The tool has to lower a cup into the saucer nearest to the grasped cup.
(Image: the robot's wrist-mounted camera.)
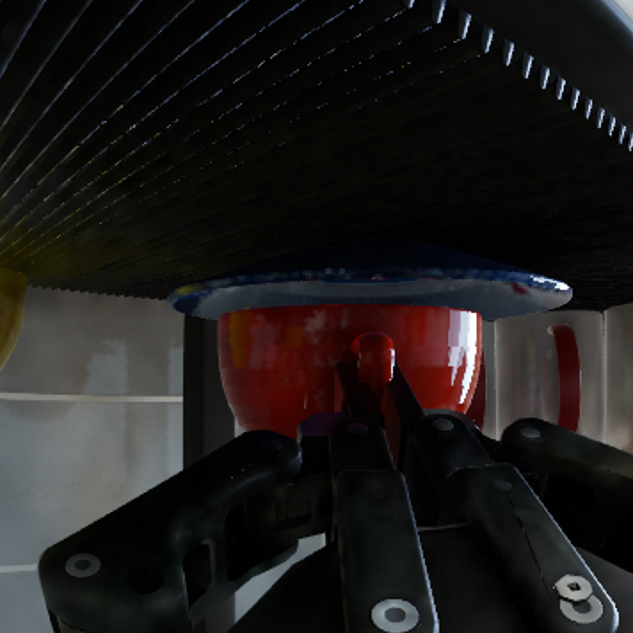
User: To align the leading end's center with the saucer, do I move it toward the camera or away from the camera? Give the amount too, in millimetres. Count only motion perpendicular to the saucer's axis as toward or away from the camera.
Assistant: Can't tell exactly from this view: somewhere between 18.0 mm toward and 6.0 mm away. I'd look again from closer, or from another side.
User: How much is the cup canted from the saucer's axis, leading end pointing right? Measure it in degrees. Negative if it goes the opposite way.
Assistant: 1
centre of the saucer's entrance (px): [365, 307]
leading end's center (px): [350, 317]
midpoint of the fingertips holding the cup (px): [363, 393]
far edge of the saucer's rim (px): [363, 323]
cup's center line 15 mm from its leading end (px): [349, 359]
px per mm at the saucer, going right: 2.8
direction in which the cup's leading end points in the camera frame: [0.01, -0.99, 0.17]
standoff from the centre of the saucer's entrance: 3.4 mm
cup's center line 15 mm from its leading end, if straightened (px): [350, 359]
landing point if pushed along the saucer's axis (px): [349, 308]
